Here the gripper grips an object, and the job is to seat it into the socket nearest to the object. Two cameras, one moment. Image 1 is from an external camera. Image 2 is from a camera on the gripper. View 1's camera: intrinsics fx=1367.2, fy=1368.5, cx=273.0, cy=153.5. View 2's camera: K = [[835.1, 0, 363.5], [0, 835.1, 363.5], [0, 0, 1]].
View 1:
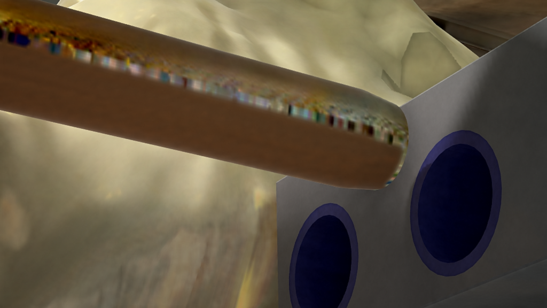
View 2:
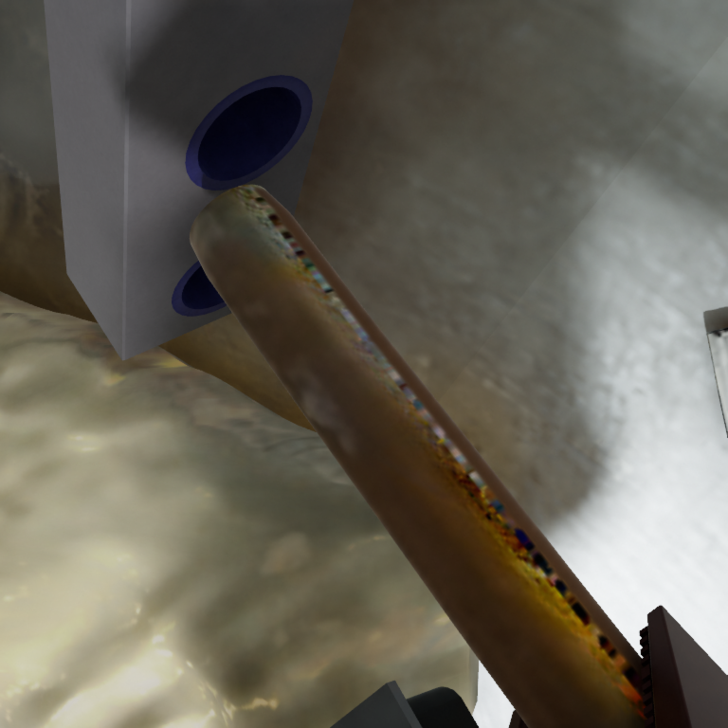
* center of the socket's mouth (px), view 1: (453, 203)
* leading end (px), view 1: (386, 148)
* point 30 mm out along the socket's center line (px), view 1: (360, 186)
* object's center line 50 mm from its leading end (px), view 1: (230, 110)
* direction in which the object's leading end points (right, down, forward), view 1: [0.84, 0.19, 0.51]
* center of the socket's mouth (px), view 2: (251, 135)
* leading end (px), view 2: (226, 215)
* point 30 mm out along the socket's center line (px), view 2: (312, 215)
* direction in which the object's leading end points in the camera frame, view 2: [-0.58, -0.75, 0.33]
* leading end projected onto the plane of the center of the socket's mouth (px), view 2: (197, 174)
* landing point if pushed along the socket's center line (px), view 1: (431, 158)
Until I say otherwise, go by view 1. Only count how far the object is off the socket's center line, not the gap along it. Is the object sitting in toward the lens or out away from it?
out
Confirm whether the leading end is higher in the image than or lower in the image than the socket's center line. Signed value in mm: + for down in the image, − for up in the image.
-11.2
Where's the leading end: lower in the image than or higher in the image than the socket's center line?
higher
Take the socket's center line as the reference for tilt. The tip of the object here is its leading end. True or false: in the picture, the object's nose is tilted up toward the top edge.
False
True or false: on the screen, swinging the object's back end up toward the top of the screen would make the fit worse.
True
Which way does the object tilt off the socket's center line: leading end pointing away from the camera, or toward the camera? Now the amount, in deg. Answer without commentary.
away, 2.7°
